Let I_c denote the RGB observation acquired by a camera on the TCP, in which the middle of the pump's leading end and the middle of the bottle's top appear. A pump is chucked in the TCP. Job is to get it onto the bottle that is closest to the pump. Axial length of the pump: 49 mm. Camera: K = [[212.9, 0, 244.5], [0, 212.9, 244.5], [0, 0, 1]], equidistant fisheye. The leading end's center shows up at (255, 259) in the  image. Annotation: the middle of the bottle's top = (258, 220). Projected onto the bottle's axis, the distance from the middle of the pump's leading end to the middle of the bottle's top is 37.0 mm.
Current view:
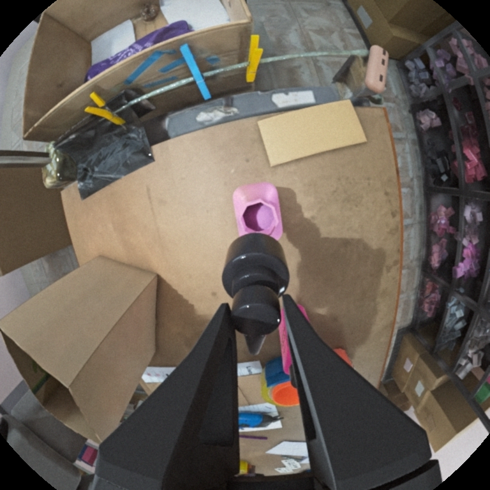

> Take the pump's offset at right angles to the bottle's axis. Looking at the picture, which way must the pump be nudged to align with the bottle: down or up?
Up
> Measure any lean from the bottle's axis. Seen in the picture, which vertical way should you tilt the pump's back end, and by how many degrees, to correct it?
Up, 13°
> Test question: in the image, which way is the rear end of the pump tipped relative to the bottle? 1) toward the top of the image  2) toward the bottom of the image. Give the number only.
2
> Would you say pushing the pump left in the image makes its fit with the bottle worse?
Yes
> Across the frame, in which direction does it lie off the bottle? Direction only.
left
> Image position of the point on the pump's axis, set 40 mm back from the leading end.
(255, 307)
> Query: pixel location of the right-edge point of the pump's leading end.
(285, 259)
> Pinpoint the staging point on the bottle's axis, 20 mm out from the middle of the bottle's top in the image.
(259, 224)
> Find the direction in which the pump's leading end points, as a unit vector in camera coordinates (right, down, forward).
[0.04, -0.47, 0.88]
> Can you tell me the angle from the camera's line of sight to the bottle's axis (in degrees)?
9°
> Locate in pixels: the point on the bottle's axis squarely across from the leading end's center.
(260, 229)
